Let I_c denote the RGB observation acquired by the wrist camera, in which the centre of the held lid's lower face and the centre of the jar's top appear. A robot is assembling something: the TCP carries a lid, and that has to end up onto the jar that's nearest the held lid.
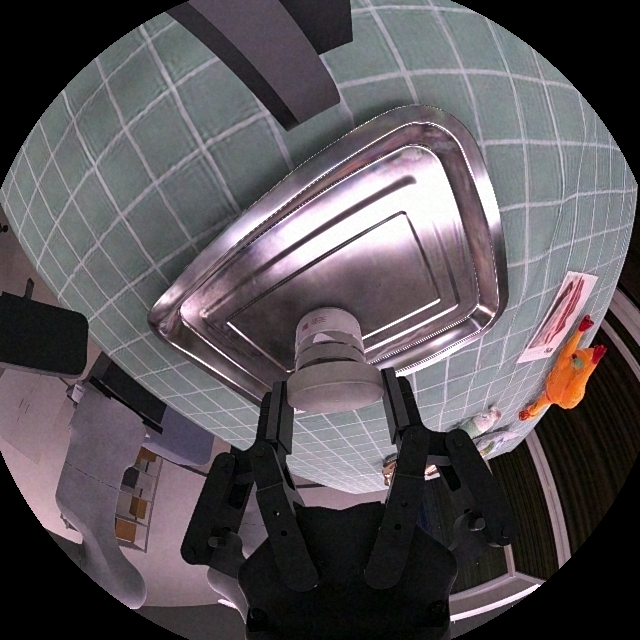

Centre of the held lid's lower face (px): (334, 381)
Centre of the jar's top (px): (331, 379)
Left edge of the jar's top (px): (295, 381)
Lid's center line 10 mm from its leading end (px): (336, 398)
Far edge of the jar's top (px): (332, 397)
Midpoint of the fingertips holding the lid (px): (335, 389)
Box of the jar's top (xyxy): [295, 356, 366, 397]
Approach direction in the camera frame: [-0.02, -0.65, 0.76]
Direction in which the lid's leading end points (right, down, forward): [-0.06, -0.80, 0.59]
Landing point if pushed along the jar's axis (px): (333, 366)
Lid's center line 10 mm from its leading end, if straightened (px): (335, 397)

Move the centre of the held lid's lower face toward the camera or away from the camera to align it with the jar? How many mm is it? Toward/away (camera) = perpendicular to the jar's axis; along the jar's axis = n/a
12.9 mm away

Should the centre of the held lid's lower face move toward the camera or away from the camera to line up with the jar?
Away

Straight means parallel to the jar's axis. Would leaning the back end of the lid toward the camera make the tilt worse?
No
